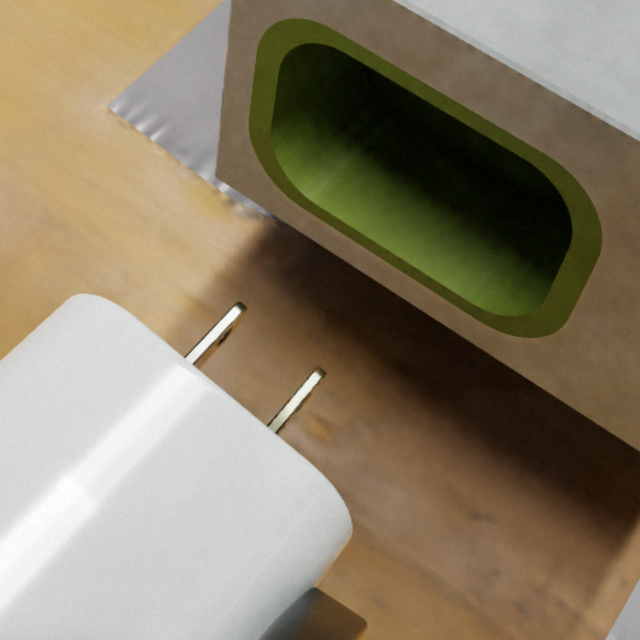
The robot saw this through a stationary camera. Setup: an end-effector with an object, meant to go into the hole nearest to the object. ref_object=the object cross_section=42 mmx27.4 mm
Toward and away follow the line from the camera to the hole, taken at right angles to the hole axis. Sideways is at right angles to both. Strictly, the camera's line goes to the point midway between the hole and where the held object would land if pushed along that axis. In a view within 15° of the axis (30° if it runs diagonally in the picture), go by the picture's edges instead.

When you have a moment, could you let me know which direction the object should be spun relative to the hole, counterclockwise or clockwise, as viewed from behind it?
Counterclockwise
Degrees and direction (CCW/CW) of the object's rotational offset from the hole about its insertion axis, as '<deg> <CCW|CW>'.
11 CW
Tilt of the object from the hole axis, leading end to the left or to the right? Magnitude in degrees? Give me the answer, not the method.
0°
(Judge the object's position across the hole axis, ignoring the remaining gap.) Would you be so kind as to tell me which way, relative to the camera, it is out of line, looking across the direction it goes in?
Away from the camera
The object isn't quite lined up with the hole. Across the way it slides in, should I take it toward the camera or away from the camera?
toward
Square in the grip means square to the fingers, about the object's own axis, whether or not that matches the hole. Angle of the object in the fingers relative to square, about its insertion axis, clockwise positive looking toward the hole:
+10°
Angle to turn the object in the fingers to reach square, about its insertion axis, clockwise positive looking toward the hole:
-10°
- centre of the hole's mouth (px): (410, 183)
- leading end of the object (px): (280, 342)
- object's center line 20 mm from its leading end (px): (176, 458)
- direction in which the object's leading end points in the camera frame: [0.52, -0.55, 0.65]
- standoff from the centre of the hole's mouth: 28.5 mm
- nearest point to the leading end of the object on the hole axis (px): (287, 321)
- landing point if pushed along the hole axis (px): (402, 205)
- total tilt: 0°
